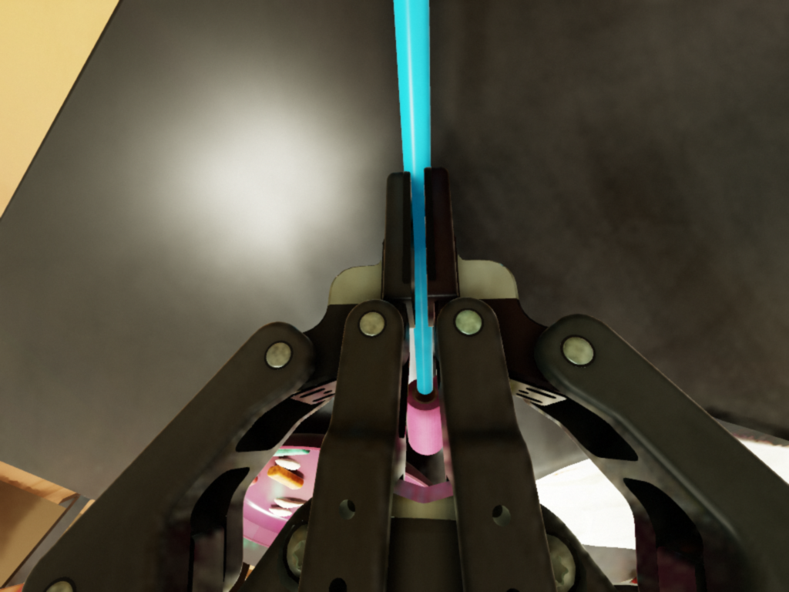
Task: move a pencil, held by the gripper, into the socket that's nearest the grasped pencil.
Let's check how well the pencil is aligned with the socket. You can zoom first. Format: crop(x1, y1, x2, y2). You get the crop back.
crop(360, 340, 460, 440)
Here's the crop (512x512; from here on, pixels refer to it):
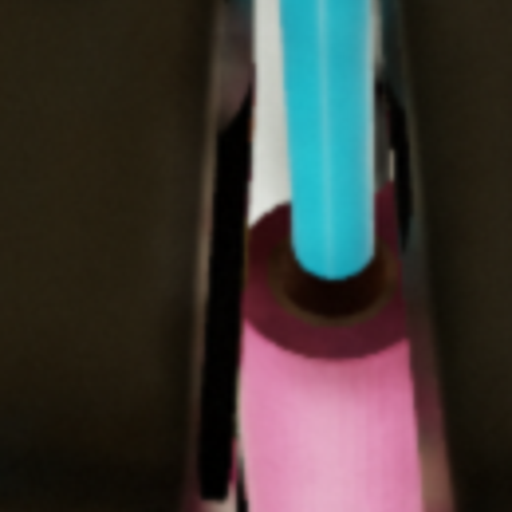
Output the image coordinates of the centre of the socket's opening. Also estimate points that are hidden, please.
(332, 272)
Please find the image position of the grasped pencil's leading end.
(333, 246)
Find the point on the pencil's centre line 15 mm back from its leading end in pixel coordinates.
(329, 139)
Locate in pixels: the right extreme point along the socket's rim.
(388, 272)
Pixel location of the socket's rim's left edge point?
(277, 272)
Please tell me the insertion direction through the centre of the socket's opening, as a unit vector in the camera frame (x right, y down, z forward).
[0.08, 0.83, 0.55]
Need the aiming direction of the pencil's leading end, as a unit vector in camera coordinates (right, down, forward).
[0.08, 0.78, 0.62]
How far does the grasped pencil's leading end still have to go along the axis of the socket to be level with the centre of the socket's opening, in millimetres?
4 mm
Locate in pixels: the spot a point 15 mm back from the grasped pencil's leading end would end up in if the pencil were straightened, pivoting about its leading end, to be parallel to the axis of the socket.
(329, 128)
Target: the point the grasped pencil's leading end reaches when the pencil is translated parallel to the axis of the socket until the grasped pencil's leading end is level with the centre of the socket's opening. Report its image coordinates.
(334, 273)
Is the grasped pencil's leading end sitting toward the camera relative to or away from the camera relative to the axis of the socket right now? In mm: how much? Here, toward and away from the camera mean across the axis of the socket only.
0 mm
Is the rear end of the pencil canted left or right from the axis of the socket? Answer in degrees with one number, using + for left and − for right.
0
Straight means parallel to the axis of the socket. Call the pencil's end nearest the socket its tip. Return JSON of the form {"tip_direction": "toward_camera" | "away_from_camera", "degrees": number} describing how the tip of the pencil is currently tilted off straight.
{"tip_direction": "away_from_camera", "degrees": 5}
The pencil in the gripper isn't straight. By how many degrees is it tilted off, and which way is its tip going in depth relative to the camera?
5°, tip away from the camera
